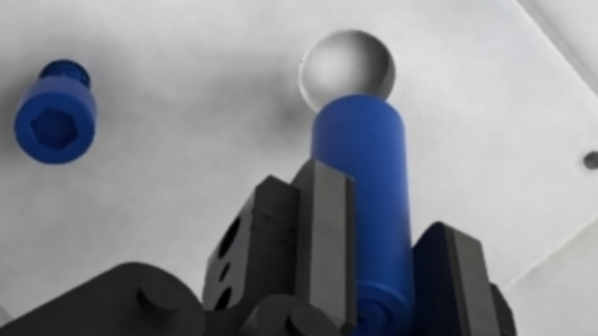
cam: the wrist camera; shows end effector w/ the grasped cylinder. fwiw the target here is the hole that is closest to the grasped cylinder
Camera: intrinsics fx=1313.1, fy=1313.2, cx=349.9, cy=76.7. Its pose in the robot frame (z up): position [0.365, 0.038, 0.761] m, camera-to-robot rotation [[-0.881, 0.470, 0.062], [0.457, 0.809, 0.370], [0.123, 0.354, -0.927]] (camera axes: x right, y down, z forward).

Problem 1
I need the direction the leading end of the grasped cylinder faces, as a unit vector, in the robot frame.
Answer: [-0.19, -0.09, -0.98]

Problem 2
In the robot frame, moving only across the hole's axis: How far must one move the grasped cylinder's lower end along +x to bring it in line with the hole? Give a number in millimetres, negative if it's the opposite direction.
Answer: -2.2

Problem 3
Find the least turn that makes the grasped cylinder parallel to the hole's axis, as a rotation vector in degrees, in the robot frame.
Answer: [5, -11, 0]

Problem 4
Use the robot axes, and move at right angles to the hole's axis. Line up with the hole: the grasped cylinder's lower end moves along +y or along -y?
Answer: -y

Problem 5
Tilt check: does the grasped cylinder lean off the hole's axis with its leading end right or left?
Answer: Right

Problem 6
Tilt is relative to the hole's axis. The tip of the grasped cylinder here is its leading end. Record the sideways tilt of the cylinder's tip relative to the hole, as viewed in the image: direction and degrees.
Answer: Right, 10°

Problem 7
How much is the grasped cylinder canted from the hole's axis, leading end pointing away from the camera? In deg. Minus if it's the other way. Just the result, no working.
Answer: -7

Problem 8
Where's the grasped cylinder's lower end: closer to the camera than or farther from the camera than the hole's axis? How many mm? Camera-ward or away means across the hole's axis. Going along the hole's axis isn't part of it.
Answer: Farther, 5.5 mm

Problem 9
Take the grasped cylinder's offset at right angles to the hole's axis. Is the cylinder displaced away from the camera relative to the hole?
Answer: Yes
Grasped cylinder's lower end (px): [358, 133]
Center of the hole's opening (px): [347, 76]
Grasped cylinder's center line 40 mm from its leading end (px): [358, 284]
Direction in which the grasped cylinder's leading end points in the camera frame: [0.01, -0.51, 0.86]
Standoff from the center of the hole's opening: 12.8 mm
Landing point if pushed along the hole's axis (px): [349, 105]
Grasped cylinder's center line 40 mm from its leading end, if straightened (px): [394, 243]
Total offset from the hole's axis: 5.7 mm
